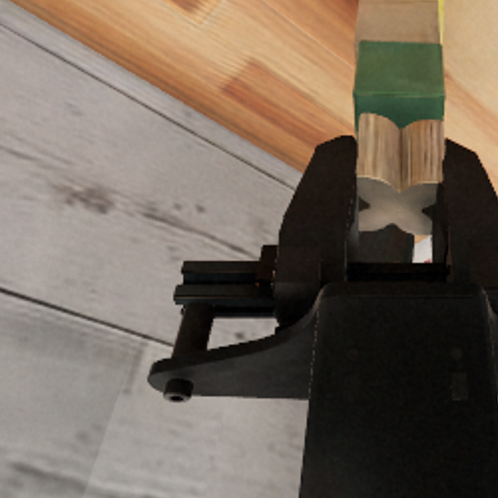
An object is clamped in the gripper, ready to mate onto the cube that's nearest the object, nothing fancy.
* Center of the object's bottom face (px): (397, 145)
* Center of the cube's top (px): (398, 129)
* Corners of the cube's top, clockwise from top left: (351, 92), (446, 95), (440, 161), (356, 159)
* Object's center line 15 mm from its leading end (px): (396, 182)
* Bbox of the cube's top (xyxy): [351, 92, 446, 161]
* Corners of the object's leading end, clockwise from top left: (358, 111), (444, 119), (431, 175), (354, 168)
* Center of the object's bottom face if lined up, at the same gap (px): (398, 158)
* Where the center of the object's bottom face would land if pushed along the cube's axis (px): (398, 116)
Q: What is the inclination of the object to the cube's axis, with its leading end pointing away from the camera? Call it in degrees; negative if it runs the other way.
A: -1
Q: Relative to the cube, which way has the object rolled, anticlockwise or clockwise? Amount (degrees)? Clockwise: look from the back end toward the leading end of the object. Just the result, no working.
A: 6° clockwise
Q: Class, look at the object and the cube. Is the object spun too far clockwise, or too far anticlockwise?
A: clockwise
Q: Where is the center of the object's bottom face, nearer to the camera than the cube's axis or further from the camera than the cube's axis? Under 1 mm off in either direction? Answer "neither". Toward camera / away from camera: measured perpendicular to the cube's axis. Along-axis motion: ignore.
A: Nearer
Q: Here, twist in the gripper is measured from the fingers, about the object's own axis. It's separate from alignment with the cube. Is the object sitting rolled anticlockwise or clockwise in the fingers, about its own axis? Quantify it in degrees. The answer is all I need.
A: 4° clockwise
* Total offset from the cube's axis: 5.6 mm
